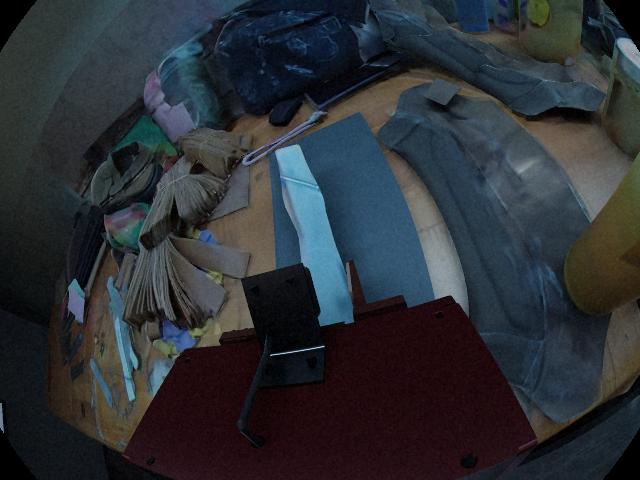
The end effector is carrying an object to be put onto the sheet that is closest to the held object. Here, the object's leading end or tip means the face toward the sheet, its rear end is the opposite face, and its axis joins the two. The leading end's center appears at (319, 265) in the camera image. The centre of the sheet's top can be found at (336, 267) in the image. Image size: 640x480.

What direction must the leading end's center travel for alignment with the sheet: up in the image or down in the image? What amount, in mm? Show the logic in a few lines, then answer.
Leading end at (319, 265), sheet at (336, 267)
Gap along the axis ≈ 25.2 mm
Pushed straight on, it lands at (331, 275)
Its miss has a component of 7.4 px down in the image
Scale that way ≈ 1.08 px/mm
Offset = 7.4 / 1.08 = 6.9 mm
=> 6.9 mm up

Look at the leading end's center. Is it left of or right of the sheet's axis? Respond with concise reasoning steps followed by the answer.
Leading end at (319, 265), sheet at (336, 267)
Gap along the axis ≈ 25.2 mm
Pushed straight on, it lands at (331, 275)
Its miss has a component of 5.0 px left
Scale that way ≈ 1.09 px/mm
Offset = 5.0 / 1.09 = 4.6 mm
=> left

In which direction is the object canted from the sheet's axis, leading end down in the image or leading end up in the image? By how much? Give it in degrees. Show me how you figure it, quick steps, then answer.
Leading end at (319, 265)
10 mm back along its center line: (316, 262)
If it were straight, that would be at (314, 260)
The difference has a component of 2.0 px down in the image
At about 1.24 px/mm, that's 2.0 / 1.24 = 1.6 mm
Its rear end leans asin(1.6 / 10) = 9° that way, so its leading end points up in the image
=> 9° up

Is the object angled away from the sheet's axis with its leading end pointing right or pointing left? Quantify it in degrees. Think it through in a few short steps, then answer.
Leading end at (319, 265)
10 mm back along its center line: (316, 262)
If it were straight, that would be at (314, 260)
The difference has a component of 2.1 px right
At about 1.23 px/mm, that's 2.1 / 1.23 = 1.7 mm
Its rear end leans asin(1.7 / 10) = 10° that way, so its leading end points left
=> 10° left

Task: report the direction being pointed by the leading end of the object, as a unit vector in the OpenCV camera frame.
[0.25, 0.29, 0.92]
